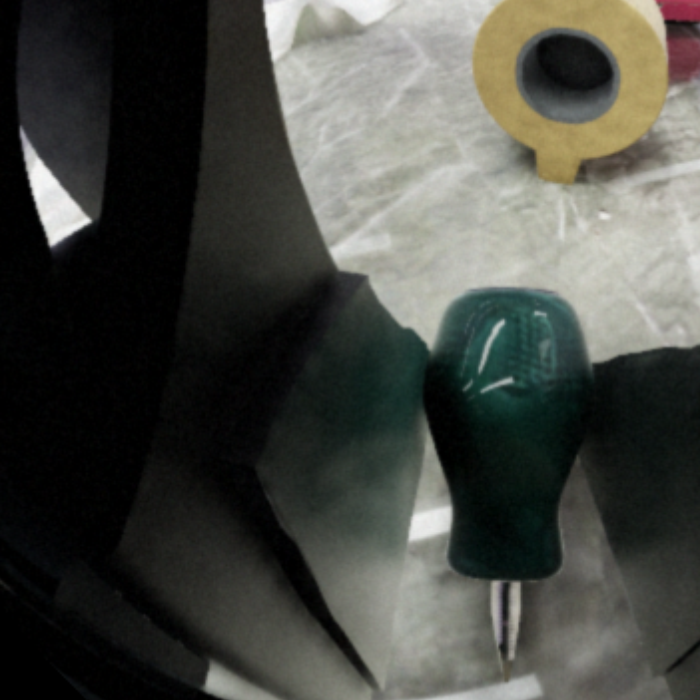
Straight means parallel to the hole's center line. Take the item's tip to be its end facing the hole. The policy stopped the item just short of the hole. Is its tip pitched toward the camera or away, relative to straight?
Its tip is pitched toward the camera.

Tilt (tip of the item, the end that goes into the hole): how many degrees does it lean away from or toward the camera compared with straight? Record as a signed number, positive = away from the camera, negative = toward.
-25°

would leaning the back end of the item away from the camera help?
no

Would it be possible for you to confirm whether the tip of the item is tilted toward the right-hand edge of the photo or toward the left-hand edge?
It is tilted toward the left-hand edge.

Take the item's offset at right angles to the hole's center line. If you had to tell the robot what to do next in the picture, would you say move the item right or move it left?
I'd say move it left.

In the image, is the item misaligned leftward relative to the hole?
No

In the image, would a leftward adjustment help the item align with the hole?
Yes
